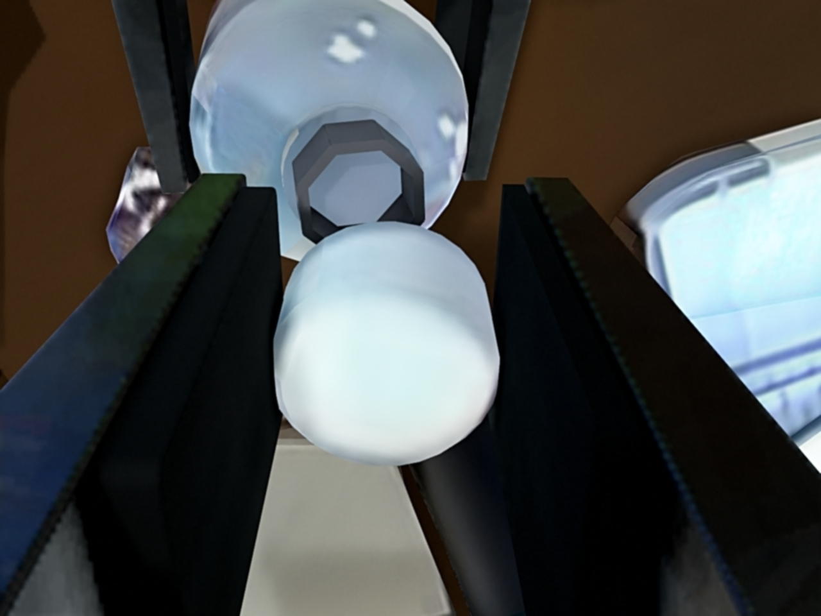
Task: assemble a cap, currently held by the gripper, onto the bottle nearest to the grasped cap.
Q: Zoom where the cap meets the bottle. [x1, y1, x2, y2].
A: [180, 0, 590, 410]
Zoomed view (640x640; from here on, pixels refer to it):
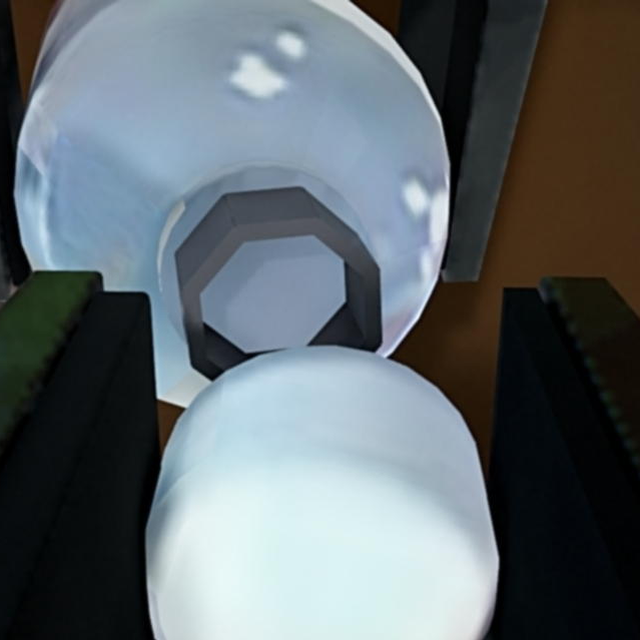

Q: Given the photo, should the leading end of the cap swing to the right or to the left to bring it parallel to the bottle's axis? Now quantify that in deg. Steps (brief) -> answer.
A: Leading end at (322, 492)
10 mm back along its center line: (319, 577)
If it were straight, that would be at (349, 571)
The difference has a component of 30.2 px to the left
At about 16.35 px/mm, that's 30.2 / 16.35 = 1.8 mm
Its tail end leans asin(1.8 / 10) = 10° that way, so its leading end points to the right
So: 10° left

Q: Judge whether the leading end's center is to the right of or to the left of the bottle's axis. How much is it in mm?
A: 1.9 mm left

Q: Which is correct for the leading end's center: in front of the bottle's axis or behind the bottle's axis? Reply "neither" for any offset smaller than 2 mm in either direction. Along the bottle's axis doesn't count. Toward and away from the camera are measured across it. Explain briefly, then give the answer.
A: Leading end at (322, 492), bottle at (285, 318)
Gap along the axis ≈ 20.3 mm
Pushed straight on, it lands at (280, 373)
Its miss has a component of 48.9 px away from the viewer
Scale that way ≈ 11.24 px/mm
Offset = 48.9 / 11.24 = 4.4 mm
So: Behind
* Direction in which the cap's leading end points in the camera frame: [-0.01, -0.51, 0.86]
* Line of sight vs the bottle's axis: 23°
